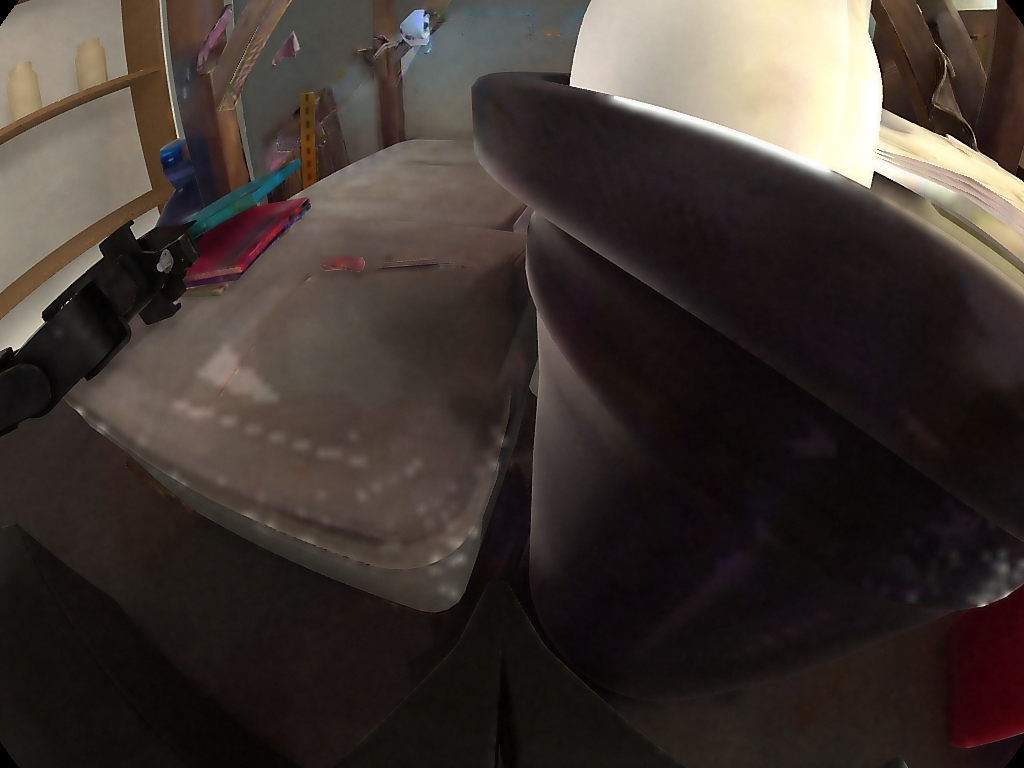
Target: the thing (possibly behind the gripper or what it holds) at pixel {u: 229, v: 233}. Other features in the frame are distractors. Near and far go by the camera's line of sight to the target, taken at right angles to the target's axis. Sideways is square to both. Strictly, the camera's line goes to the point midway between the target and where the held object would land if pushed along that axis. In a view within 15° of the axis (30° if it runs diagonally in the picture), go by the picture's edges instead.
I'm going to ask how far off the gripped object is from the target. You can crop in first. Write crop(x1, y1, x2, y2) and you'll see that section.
crop(70, 110, 370, 410)
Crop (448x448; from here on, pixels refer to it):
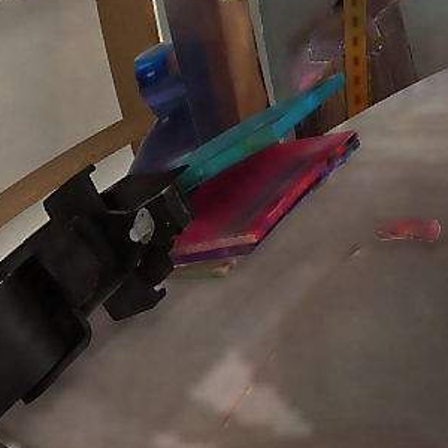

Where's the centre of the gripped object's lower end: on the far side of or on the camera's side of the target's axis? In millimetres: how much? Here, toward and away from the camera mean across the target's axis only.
Unclear from this view: probably between 19.0 mm to the camera's side and 0.0 mm. I'd look again from closer, or from another side.

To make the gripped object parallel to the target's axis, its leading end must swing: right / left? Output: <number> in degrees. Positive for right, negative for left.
-11

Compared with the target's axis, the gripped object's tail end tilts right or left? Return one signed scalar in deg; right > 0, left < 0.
-11

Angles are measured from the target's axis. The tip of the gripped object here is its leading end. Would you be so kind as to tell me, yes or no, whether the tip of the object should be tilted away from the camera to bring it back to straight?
Yes

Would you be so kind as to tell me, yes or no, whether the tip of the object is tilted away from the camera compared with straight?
No

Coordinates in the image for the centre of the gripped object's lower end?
[233, 150]

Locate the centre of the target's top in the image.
[237, 184]

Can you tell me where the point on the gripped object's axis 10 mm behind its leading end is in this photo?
[228, 140]

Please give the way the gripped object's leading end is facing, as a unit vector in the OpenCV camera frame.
[0.22, 0.72, 0.66]

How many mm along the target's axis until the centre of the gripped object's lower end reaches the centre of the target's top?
33.0 mm

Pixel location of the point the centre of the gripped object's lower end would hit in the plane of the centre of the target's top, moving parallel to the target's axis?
[242, 186]

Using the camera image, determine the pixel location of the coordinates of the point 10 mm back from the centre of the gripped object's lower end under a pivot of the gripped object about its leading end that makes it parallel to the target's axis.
[230, 139]
